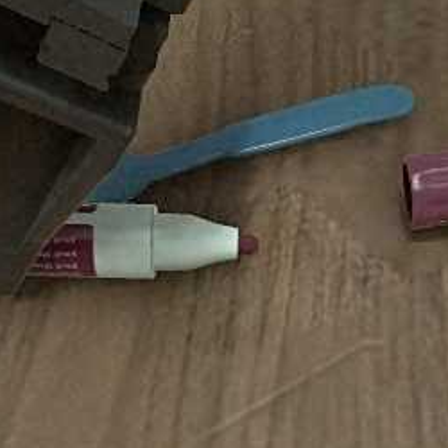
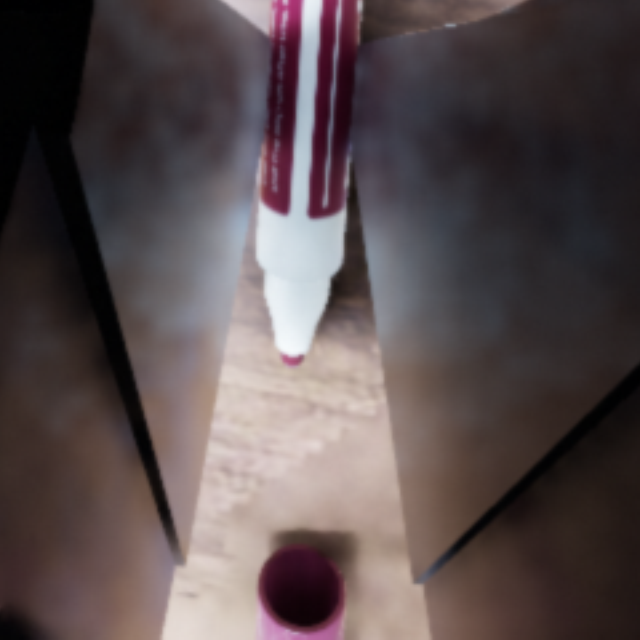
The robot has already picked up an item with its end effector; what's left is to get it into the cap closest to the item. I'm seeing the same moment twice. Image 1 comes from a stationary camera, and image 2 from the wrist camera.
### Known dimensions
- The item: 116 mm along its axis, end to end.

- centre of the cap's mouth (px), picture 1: [407, 192]
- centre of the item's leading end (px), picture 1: [258, 244]
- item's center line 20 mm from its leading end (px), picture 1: [172, 242]
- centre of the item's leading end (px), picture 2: [291, 363]
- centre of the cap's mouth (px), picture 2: [301, 585]
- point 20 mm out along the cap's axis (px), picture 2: [307, 471]
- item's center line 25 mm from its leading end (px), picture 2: [299, 251]
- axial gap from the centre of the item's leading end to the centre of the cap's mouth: 36 mm
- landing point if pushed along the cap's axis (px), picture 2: [281, 550]
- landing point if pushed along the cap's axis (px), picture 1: [410, 225]

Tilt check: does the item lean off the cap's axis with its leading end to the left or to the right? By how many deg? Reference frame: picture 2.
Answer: 1° left

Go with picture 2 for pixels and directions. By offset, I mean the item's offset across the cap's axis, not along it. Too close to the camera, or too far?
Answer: Too far.

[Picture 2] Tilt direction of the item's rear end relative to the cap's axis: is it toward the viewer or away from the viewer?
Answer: toward

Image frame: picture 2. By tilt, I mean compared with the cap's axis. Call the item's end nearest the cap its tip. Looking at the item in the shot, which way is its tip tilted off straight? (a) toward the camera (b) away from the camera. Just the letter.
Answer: b

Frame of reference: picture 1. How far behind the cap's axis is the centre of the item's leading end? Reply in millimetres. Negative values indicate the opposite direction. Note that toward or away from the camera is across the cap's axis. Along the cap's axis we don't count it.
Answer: 2

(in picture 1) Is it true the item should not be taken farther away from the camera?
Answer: Yes

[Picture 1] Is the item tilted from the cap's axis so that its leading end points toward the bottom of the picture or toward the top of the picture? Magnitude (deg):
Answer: 8° down
